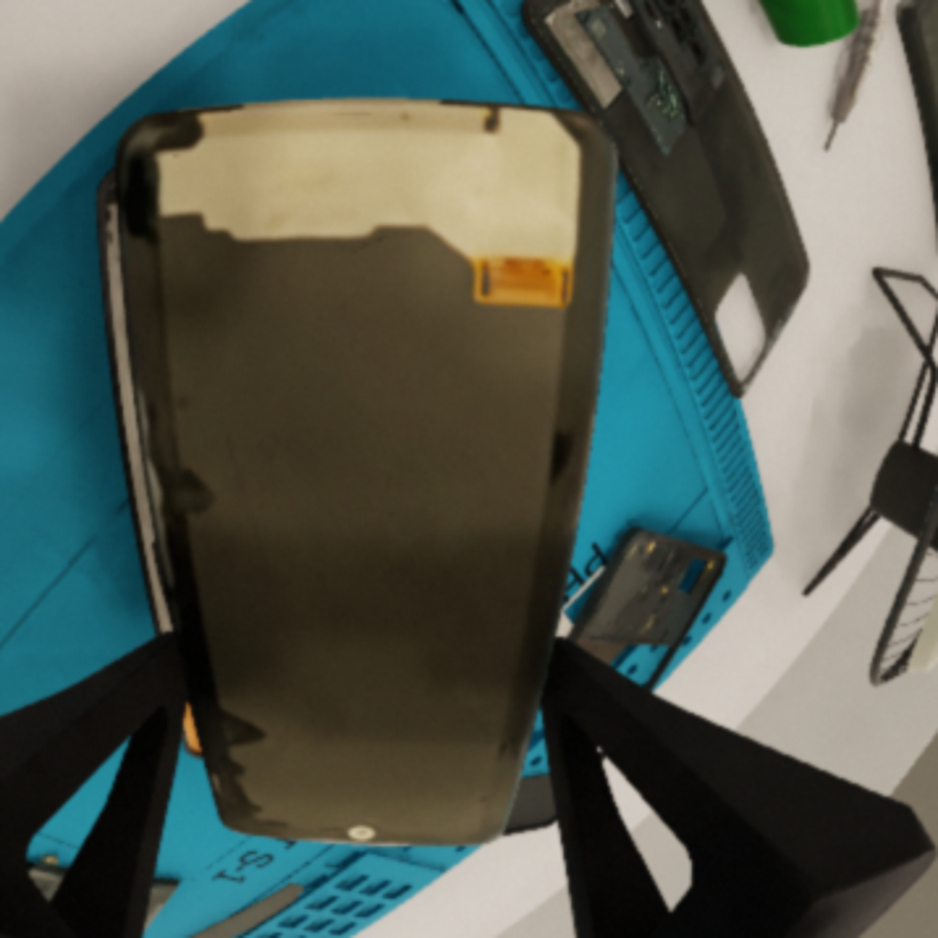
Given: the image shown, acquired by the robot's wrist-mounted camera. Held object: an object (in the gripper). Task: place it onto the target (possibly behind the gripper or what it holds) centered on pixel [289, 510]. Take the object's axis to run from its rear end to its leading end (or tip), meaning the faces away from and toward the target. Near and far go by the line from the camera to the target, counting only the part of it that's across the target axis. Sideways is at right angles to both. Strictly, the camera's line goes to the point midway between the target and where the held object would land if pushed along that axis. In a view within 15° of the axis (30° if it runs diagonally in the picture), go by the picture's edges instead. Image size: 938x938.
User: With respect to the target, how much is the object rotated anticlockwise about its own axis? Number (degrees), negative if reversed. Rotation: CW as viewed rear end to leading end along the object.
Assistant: 1

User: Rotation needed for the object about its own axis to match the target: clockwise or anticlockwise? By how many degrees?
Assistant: Clockwise, 1 deg

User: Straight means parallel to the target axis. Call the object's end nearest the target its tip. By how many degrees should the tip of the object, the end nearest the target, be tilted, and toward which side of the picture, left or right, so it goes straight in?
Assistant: 22° to the left

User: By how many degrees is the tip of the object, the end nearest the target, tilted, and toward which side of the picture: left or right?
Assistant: 22° to the right

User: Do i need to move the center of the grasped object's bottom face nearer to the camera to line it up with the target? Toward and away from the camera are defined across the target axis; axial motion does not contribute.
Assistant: No

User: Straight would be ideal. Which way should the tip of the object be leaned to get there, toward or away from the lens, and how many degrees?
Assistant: Toward the lens, 11°

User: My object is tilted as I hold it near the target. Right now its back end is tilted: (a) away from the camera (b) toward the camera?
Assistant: b
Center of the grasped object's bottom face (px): (363, 602)
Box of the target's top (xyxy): [92, 158, 444, 762]
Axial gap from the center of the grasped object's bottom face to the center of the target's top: 44.0 mm
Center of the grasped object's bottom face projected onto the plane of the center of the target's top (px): (291, 492)
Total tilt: 25 deg
